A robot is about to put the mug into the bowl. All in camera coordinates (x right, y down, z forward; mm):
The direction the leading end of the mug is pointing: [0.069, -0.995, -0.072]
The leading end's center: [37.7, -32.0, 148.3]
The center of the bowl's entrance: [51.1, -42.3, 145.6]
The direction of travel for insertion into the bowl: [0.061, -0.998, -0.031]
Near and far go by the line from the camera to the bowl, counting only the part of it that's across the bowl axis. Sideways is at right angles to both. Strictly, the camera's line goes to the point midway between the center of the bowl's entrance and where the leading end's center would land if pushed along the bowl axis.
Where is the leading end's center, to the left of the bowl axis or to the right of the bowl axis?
Left
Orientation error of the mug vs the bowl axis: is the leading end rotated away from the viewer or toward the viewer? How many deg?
2° toward
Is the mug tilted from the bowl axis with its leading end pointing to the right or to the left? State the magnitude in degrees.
1° right
